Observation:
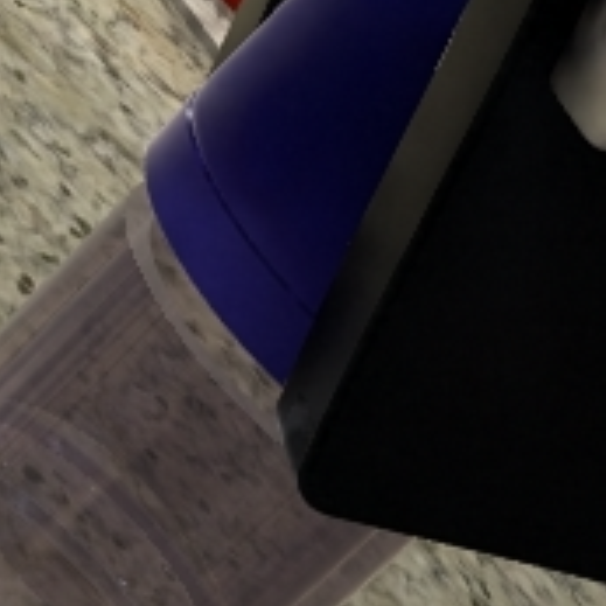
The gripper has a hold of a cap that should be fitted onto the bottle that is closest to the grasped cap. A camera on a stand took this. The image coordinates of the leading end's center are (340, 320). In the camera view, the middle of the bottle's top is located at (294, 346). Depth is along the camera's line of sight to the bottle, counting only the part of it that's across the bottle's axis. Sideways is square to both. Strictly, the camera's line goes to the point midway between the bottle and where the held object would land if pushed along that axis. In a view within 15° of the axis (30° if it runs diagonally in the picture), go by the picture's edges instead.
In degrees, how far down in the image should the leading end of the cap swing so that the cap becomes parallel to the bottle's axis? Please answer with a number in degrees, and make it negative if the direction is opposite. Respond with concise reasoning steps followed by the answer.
Leading end at (340, 320)
10 mm back along its center line: (460, 198)
If it were straight, that would be at (463, 201)
The difference has a component of 4.3 px up in the image
At about 17.93 px/mm, that's 4.3 / 17.93 = 0.2 mm
Its back end leans asin(0.2 / 10) = 1° that way, so its leading end points down in the image
=> -1
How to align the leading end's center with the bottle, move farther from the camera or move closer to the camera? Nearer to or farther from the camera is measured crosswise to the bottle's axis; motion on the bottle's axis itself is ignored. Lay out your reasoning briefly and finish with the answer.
Leading end at (340, 320), bottle at (294, 346)
Gap along the axis ≈ 1.5 mm
Pushed straight on, it lands at (323, 337)
Its miss has a component of 26.9 px farther from the camera
Scale that way ≈ 5.82 px/mm
Offset = 26.9 / 5.82 = 4.6 mm
=> closer
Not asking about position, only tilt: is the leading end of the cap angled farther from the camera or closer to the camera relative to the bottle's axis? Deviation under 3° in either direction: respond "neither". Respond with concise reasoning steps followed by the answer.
If it were straight, the cap would be seen about 72° from end-on
It's seen about 71° from end-on
Its back end leans 72 - 71 = 1° closer to the camera, so its leading end points farther from the camera
=> neither
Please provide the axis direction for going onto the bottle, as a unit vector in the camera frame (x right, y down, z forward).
[-0.65, 0.63, 0.43]
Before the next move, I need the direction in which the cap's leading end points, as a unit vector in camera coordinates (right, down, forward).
[-0.64, 0.64, 0.43]
